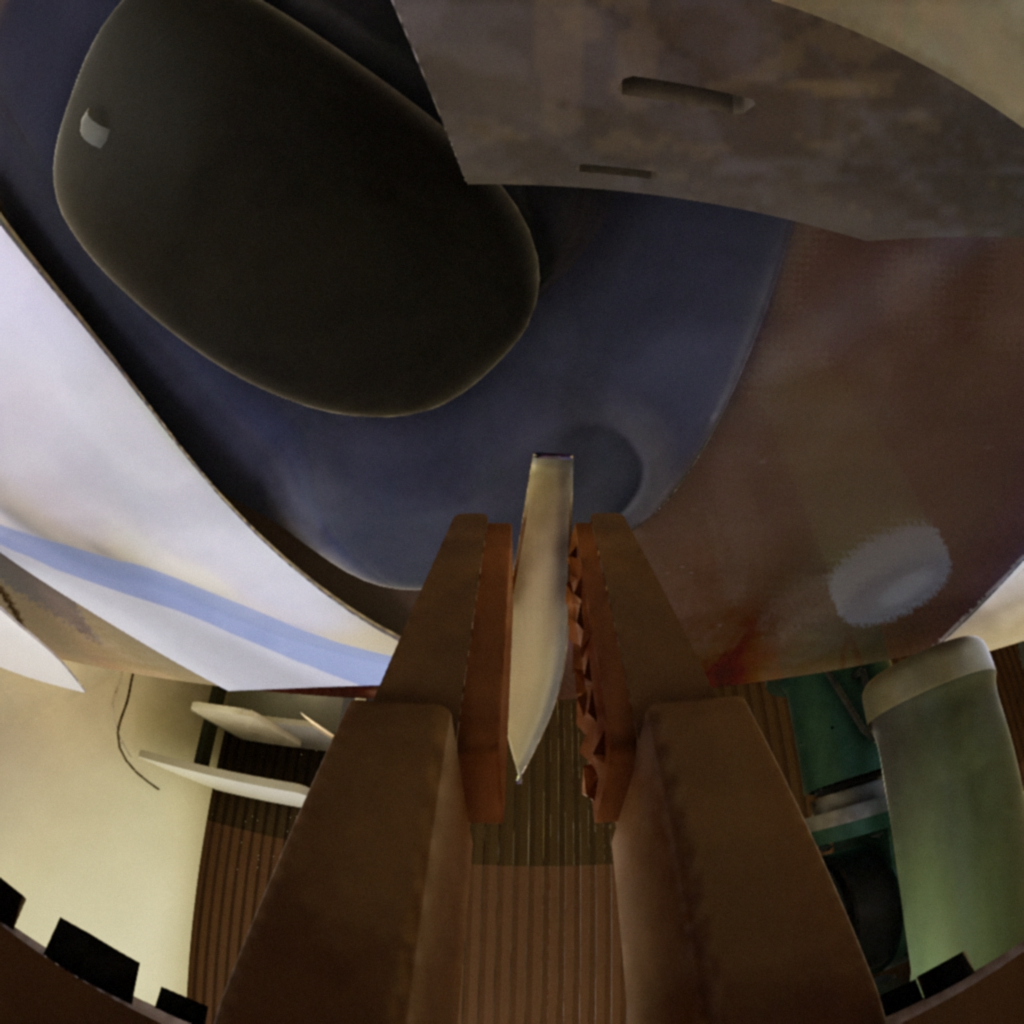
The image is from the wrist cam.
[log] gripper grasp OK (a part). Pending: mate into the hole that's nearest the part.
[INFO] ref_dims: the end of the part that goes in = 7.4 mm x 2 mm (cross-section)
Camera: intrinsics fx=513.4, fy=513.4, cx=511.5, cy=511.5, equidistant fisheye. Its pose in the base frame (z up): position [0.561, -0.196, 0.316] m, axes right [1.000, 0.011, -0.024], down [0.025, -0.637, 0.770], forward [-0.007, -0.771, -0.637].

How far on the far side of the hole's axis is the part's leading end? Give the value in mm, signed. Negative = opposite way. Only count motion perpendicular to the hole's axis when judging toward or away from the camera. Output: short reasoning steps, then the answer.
Leading end at (553, 455), hole at (618, 171)
Gap along the axis ≈ 31.7 mm
Pushed straight in, it lands at (563, 169)
Its miss has a component of 1.1 px to the far side
Scale that way ≈ 2.36 px/mm
Offset = 1.1 / 2.36 = 0.5 mm
=> 0.5
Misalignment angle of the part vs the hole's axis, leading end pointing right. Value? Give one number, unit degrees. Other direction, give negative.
3
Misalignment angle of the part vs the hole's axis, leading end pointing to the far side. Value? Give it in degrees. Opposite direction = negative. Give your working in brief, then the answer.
If it were straight, the part would be seen about 107° from end-on
It's seen about 114° from end-on
Its back end leans 114 - 107 = 7° to the far side, so its leading end points to the near side
=> -7
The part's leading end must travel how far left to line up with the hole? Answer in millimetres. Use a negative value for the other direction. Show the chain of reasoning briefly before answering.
Leading end at (553, 455), hole at (618, 171)
Gap along the axis ≈ 31.7 mm
Pushed straight in, it lands at (563, 169)
Its miss has a component of 55.9 px left
Scale that way ≈ 9.69 px/mm
Offset = 55.9 / 9.69 = 5.8 mm
=> -5.8
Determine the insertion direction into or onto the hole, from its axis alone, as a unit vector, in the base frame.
[0.00, 0.89, -0.46]
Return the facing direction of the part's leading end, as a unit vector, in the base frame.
[0.03, 0.94, -0.33]
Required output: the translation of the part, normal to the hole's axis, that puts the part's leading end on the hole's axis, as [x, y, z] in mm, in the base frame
[5.7, 0.5, 1.1]
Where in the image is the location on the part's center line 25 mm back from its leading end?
(537, 620)
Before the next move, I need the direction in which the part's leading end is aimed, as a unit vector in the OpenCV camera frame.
[0.05, -0.86, -0.51]
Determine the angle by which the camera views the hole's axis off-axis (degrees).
75
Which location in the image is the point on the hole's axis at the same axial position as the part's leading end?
(604, 460)
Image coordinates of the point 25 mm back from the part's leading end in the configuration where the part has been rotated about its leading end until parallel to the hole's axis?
(542, 636)
